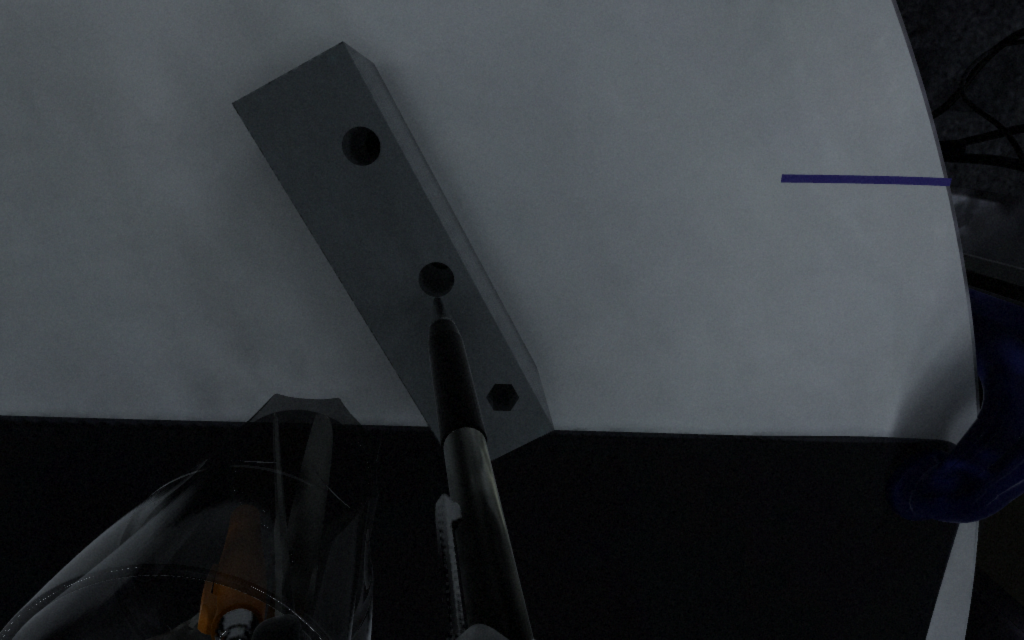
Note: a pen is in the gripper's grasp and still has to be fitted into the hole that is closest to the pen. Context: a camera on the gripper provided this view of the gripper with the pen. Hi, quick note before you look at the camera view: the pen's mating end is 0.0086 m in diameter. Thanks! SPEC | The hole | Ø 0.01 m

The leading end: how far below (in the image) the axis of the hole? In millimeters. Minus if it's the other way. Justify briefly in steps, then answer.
Leading end at [437, 300], hole at [436, 279]
Gap along the axis ≈ 3.9 mm
Pushed straight in, it lands at [437, 297]
Its miss has a component of 17.5 px toward the bottom of the picture
Scale that way ≈ 3.45 px/mm
Offset = 17.5 / 3.45 = 5.1 mm
So: 5.1

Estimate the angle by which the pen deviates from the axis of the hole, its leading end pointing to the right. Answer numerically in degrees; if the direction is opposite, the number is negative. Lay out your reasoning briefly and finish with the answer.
Leading end at [437, 300]
50 mm back along its center line: [455, 393]
If it were straight, that would be at [424, 362]
The difference has a component of 29.0 px to the right
At about 4.89 px/mm, that's 29.0 / 4.89 = 5.9 mm
Its rear end leans asin(5.9 / 50) = 7° that way, so its leading end points to the left
So: -7

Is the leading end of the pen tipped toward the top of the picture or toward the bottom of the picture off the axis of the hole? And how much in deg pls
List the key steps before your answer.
Leading end at [437, 300]
50 mm back along its center line: [455, 393]
If it were straight, that would be at [424, 362]
The difference has a component of 33.9 px toward the bottom of the picture
At about 4.55 px/mm, that's 33.9 / 4.55 = 7.5 mm
Its rear end leans asin(7.5 / 50) = 9° that way, so its leading end points toward the top of the picture
So: 9° up
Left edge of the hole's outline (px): [418, 279]
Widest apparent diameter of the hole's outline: 36 px
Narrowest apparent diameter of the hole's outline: 34 px
